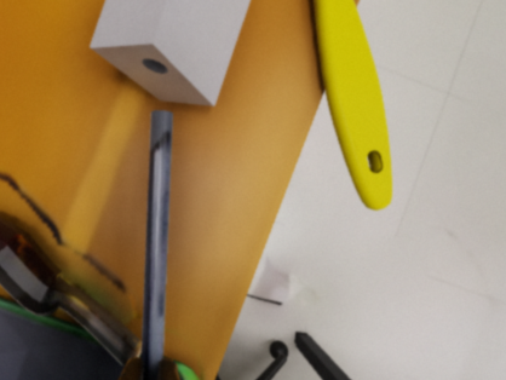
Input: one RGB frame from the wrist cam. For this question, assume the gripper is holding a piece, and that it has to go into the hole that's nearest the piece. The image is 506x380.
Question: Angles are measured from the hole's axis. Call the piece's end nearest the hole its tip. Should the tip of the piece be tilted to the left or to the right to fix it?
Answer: The tip should be tilted to the right.
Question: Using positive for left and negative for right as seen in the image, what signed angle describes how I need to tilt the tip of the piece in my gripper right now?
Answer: -16.5°
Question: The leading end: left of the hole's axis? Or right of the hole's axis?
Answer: right
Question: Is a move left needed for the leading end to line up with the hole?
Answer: yes
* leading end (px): [161, 113]
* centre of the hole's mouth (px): [155, 66]
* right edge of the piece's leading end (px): [173, 113]
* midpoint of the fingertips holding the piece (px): [151, 373]
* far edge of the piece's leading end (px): [160, 115]
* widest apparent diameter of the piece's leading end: 23 px
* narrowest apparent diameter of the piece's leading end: 5 px
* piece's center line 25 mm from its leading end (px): [158, 192]
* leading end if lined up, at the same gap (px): [141, 106]
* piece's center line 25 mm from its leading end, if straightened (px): [136, 188]
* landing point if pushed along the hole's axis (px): [175, 73]
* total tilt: 16.5°
